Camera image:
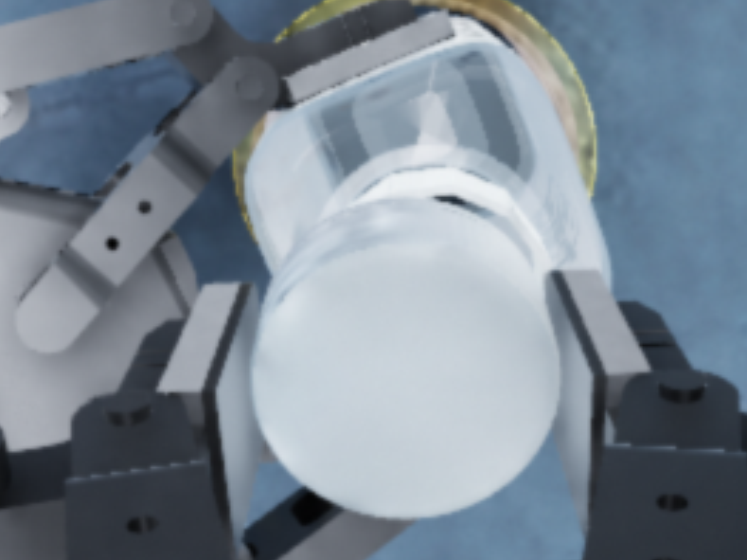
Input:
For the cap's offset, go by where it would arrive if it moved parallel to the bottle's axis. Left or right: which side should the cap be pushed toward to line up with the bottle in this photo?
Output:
right
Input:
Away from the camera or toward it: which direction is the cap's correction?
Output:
Toward the camera.
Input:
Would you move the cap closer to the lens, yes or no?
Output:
Yes
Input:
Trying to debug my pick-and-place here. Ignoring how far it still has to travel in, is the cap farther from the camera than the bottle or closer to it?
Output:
Farther
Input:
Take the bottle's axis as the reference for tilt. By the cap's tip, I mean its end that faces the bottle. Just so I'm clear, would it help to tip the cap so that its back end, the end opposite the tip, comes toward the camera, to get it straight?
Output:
Yes
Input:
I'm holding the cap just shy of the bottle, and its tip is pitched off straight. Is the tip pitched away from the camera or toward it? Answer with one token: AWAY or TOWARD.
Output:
TOWARD
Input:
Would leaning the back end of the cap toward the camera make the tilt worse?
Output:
No
